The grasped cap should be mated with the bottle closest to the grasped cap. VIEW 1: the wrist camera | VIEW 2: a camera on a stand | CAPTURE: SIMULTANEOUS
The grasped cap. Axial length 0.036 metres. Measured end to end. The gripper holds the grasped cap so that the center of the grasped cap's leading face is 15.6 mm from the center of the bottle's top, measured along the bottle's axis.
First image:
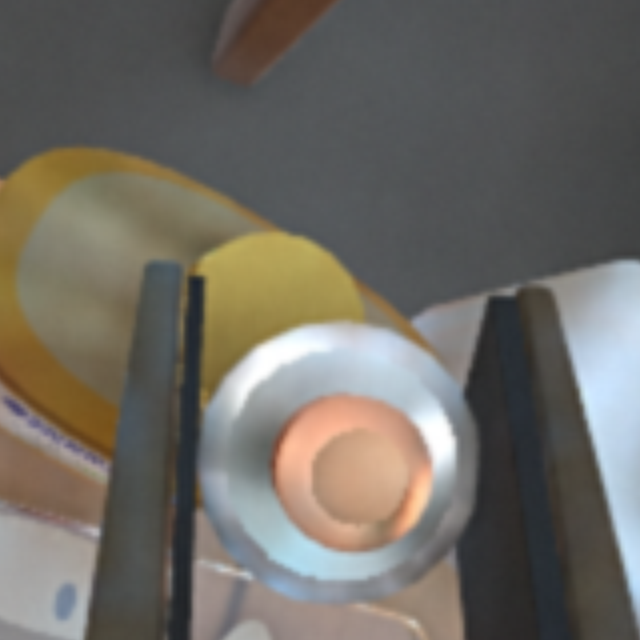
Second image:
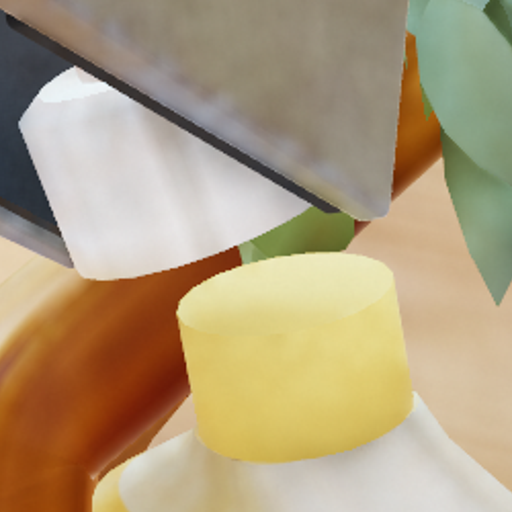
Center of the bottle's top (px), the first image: (274, 327)
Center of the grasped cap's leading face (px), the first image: (326, 455)
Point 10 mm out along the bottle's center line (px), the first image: (293, 322)
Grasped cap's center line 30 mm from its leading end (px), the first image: (352, 473)
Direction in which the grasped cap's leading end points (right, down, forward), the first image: [-0.09, -0.09, 0.99]
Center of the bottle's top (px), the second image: (284, 293)
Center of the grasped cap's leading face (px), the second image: (210, 217)
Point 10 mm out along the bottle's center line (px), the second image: (270, 210)
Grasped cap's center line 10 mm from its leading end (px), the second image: (177, 132)
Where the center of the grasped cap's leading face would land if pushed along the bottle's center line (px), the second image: (235, 351)
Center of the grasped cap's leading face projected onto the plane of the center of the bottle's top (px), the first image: (293, 452)
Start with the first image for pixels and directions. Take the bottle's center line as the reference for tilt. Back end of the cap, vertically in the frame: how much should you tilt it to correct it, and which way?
2°, up
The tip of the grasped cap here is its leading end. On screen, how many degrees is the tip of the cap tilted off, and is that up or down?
2°, up
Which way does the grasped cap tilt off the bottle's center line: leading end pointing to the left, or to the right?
Right
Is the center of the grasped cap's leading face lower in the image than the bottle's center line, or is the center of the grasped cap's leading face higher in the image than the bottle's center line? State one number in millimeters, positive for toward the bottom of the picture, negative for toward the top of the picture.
+16
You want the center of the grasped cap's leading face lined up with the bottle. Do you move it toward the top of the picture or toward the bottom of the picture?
Up
